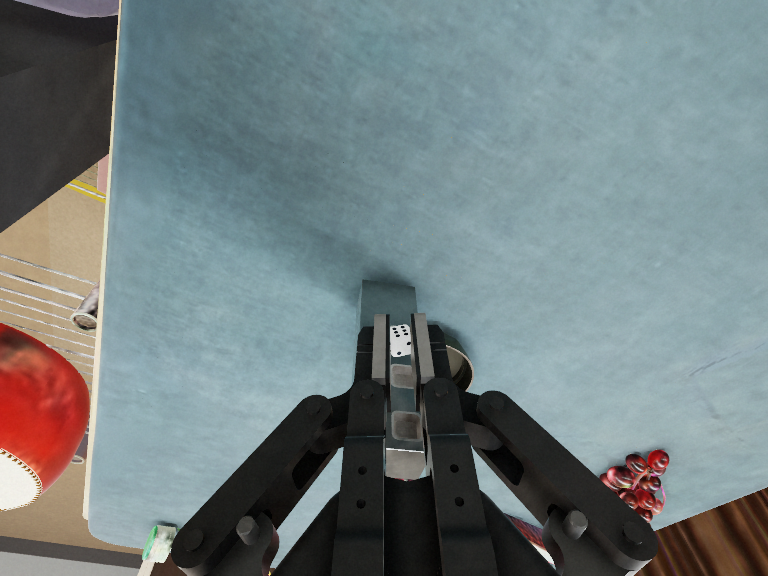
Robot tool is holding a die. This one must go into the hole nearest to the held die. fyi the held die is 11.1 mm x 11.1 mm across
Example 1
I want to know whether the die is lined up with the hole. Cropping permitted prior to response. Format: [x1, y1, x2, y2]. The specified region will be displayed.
[340, 310, 450, 420]
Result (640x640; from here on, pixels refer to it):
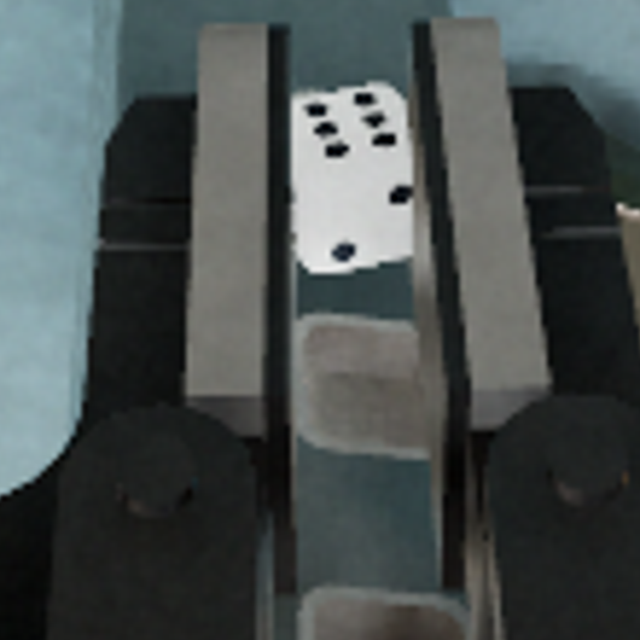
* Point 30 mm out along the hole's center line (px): (458,154)
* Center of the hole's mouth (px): (375,384)

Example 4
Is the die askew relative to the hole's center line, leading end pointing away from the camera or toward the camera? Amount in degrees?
Toward, 2.9°

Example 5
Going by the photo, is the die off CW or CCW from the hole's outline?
It's off 14.4° CCW.

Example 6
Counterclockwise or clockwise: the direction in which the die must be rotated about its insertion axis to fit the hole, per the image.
clockwise
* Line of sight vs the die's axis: 47.7°
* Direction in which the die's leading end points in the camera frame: [0.03, 0.83, 0.55]

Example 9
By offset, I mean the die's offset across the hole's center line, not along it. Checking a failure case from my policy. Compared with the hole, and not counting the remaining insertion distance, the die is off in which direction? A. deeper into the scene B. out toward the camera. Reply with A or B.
B

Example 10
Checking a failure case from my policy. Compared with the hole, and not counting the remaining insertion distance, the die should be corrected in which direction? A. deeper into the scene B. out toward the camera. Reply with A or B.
A
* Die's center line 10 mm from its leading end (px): (350,134)

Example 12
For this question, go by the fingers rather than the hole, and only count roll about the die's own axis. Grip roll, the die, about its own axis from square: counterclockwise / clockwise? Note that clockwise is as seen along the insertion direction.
Counterclockwise
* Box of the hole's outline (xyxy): [303, 320, 449, 452]

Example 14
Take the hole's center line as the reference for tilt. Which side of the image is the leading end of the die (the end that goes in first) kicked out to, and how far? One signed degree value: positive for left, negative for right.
-14.2°
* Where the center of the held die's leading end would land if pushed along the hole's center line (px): (297,397)
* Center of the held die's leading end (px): (351,230)
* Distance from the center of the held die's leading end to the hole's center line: 7.4 mm
